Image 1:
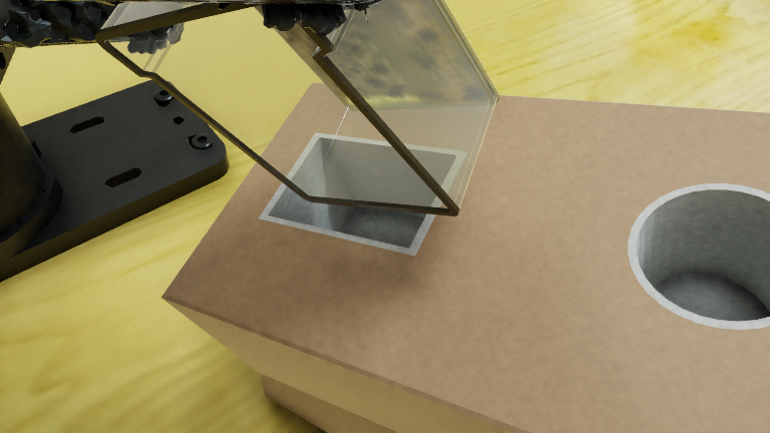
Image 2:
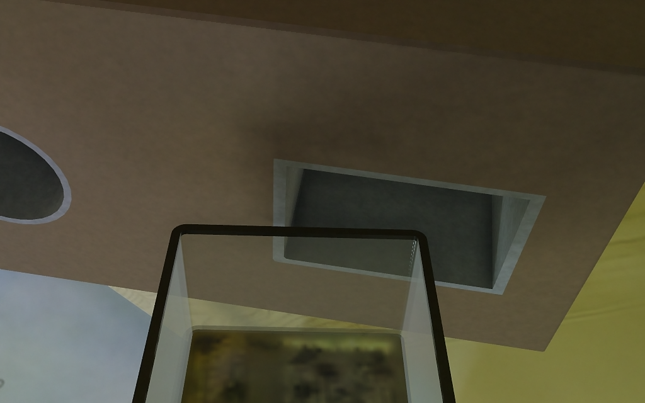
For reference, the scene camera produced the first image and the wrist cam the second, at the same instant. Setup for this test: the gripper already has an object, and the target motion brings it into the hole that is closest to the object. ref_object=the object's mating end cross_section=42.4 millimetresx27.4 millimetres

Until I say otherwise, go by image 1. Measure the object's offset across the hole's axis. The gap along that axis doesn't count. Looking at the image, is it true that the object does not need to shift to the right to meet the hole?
Yes
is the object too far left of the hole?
no
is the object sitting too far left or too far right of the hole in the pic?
too far right
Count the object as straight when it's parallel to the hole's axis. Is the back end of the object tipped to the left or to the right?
left
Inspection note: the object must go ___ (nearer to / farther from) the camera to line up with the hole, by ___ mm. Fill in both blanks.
Farther from, 11.6 mm
